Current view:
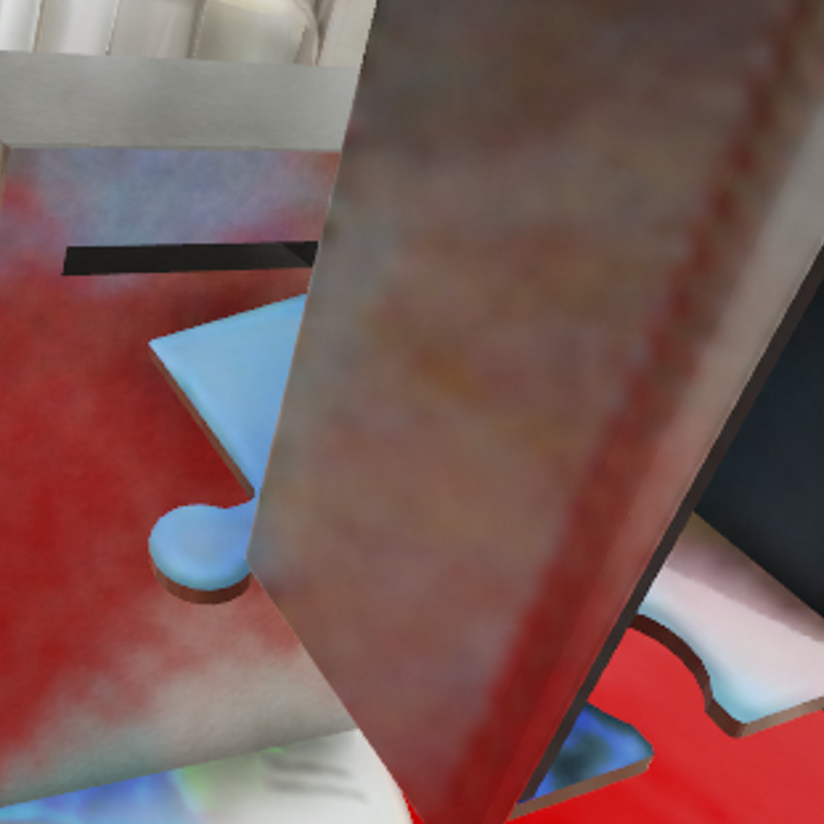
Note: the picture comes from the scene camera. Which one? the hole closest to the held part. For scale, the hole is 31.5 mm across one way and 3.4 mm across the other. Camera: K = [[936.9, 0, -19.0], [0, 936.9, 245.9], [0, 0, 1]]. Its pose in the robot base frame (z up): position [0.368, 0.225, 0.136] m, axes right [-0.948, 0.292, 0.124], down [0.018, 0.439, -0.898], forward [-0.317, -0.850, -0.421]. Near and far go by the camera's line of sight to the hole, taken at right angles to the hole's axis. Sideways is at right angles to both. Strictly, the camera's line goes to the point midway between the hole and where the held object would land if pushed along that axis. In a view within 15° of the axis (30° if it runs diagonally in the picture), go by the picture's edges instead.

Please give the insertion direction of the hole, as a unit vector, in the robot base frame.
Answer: [0.00, -1.00, 0.00]

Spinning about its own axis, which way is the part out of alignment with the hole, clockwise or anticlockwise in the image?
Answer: It's out anticlockwise.

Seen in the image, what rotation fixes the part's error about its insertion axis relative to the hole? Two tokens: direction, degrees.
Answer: clockwise 16

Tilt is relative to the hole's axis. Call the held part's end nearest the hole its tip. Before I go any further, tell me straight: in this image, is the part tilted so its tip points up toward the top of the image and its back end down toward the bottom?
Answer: Yes

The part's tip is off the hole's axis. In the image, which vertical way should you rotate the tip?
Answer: Down

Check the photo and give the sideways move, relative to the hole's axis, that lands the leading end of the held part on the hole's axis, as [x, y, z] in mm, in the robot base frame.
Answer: [6.1, 0.0, 1.9]

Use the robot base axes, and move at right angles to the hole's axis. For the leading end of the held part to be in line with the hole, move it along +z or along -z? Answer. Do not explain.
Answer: +z

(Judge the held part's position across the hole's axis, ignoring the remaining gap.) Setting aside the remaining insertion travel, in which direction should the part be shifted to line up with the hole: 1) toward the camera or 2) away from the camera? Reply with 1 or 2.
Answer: 1

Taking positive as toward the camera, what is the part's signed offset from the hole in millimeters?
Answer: -6.1 mm

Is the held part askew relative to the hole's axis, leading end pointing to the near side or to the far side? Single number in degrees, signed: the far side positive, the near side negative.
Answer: 0

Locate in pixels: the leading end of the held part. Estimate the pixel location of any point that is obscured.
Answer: x=276, y=304

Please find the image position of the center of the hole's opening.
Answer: x=196, y=257

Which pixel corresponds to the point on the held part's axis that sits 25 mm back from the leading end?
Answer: x=425, y=467

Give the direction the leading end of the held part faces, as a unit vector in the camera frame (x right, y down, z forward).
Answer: [-0.23, -0.49, 0.84]

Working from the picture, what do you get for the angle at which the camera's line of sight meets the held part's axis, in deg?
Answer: 46

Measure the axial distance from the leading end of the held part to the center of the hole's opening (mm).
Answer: 7.4

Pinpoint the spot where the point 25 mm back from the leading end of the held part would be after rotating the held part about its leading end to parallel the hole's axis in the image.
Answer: x=444, y=452

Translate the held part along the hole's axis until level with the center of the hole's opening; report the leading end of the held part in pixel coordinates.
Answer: x=239, y=272

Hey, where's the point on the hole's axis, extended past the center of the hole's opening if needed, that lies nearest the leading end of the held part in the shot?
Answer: x=231, y=290
